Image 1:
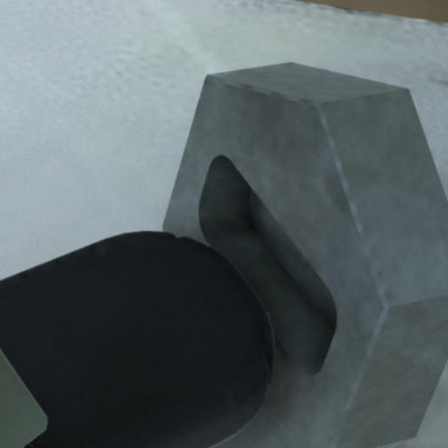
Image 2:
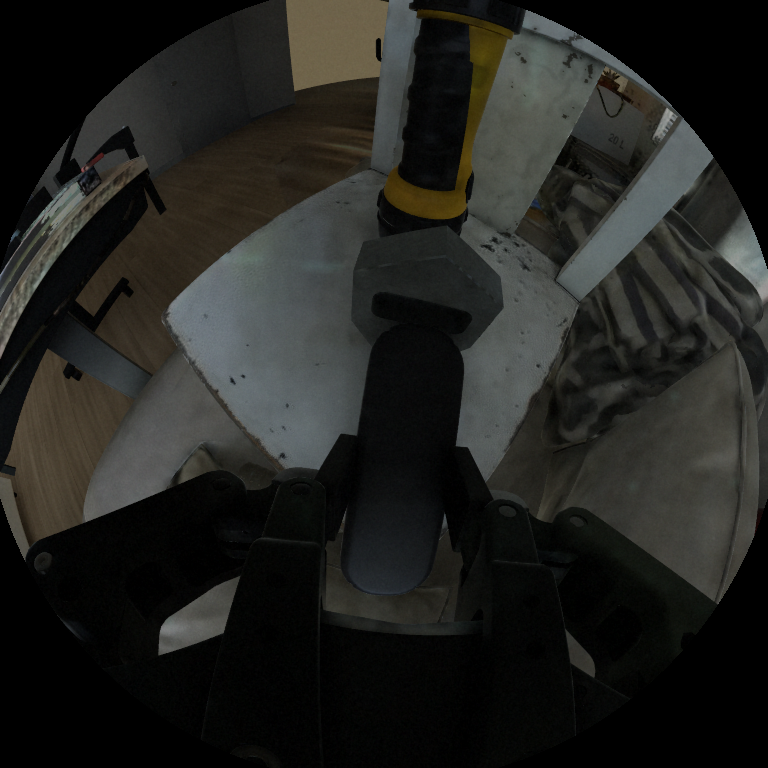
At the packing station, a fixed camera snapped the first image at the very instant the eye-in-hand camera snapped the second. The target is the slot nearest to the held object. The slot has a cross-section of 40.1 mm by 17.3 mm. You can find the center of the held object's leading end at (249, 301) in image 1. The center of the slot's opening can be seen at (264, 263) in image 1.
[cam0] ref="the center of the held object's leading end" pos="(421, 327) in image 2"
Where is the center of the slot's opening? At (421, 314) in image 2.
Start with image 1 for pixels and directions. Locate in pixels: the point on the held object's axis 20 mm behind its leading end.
(140, 347)
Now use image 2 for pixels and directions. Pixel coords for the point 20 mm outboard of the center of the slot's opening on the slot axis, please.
(415, 358)
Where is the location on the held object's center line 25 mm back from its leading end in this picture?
(413, 386)
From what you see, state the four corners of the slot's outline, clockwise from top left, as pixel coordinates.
(373, 289), (476, 314), (460, 336), (369, 315)
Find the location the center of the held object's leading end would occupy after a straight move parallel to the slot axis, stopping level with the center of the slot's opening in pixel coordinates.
(421, 323)
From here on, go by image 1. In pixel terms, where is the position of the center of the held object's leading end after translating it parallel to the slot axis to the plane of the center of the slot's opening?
(260, 299)
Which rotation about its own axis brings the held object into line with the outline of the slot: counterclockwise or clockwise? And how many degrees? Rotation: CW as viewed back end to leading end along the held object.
3 degrees counterclockwise
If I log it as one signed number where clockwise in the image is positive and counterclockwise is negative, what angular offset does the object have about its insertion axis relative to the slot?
3°
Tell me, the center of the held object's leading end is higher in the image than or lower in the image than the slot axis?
lower
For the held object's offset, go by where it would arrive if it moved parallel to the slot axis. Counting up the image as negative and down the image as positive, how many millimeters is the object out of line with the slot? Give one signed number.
+5 mm
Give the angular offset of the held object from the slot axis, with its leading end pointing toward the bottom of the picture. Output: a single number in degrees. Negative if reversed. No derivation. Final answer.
-10
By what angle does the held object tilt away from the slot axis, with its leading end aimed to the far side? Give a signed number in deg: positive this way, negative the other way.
-8
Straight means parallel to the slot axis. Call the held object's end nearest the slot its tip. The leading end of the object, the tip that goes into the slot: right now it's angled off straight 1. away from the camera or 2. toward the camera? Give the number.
2
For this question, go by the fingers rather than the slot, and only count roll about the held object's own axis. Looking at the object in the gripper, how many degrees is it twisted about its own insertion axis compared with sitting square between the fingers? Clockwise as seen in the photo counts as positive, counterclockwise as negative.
10°
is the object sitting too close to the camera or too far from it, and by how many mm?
too far from the camera, 3 mm
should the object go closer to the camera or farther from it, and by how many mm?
closer to the camera, 3 mm
